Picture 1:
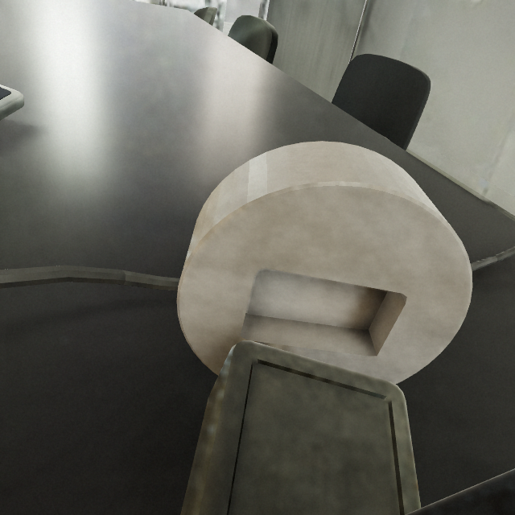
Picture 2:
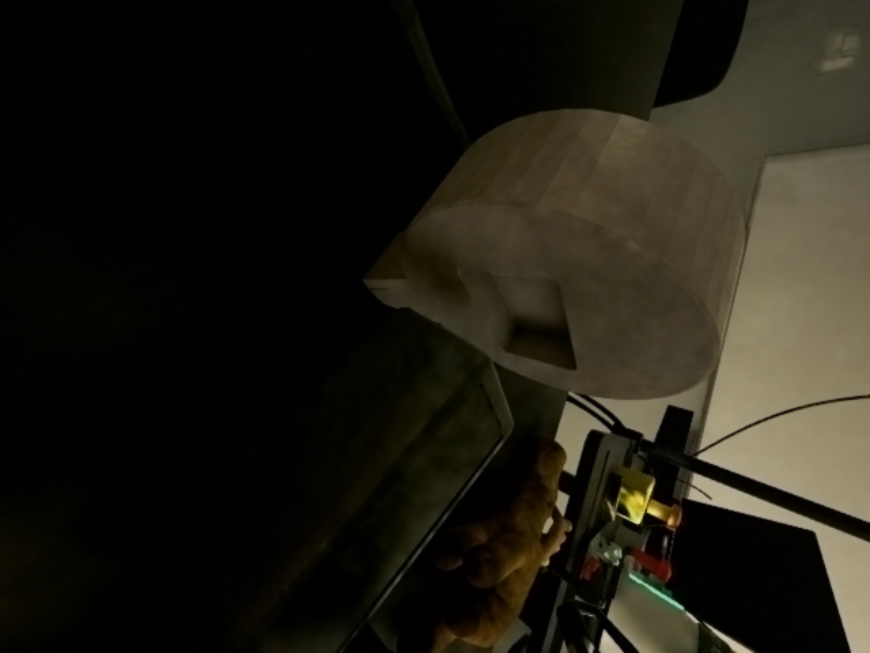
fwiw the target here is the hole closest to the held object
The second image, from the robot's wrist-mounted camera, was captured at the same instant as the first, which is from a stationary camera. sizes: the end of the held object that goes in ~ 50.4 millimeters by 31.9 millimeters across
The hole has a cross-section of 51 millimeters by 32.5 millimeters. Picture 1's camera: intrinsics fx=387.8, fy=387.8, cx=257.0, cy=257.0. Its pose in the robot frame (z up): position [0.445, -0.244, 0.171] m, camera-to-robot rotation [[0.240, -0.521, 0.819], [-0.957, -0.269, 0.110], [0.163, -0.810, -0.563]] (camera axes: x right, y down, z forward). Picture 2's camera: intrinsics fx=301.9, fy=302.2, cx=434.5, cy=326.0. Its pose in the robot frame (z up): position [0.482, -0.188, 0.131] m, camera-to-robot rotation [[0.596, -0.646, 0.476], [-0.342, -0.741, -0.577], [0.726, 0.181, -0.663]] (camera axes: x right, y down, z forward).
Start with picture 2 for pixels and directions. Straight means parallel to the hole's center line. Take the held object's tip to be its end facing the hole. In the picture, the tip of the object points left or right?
right

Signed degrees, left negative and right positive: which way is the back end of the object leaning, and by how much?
-11.1°

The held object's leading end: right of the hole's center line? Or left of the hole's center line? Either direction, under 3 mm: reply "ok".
Left

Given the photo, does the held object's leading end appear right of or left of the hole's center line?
Left

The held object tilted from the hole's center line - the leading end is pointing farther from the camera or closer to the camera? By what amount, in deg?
Closer, 0.8 degrees

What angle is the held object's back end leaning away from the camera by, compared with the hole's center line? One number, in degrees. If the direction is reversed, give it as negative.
0.8

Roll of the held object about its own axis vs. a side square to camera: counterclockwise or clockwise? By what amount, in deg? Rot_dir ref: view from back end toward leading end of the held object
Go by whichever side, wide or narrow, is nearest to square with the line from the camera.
Counterclockwise, 30.0 degrees

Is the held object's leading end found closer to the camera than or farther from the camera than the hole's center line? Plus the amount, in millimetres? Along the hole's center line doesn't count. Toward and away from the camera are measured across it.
Closer, 3.0 mm

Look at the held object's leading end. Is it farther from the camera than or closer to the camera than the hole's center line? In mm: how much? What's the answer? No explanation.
Closer, 3.0 mm

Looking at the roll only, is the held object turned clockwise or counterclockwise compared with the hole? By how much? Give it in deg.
Clockwise, 6.0 degrees

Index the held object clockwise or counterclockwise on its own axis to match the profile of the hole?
Counterclockwise

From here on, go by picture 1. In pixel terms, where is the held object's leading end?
(303, 382)

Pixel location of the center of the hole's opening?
(321, 316)

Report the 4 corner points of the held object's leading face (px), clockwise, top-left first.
(239, 334), (403, 379), (353, 421), (215, 385)

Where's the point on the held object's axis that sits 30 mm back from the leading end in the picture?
(298, 497)

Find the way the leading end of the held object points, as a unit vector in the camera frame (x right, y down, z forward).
[0.13, -0.68, 0.72]

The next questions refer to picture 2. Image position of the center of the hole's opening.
(522, 324)

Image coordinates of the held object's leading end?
(468, 369)

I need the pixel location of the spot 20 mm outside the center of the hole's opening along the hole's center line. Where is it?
(496, 375)

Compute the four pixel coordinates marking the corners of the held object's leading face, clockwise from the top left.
(406, 302), (492, 350), (519, 425), (454, 379)

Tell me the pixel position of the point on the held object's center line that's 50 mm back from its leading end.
(349, 509)

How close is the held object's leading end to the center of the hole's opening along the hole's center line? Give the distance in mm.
23.5 mm

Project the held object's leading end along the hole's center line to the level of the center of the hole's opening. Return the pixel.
(500, 309)

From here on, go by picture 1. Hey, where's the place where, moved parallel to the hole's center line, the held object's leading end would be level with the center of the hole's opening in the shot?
(297, 326)

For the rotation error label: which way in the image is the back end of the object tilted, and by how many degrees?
Left, 8.2°

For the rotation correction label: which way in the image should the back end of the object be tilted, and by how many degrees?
Right, 8.2°

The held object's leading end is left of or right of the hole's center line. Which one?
Left
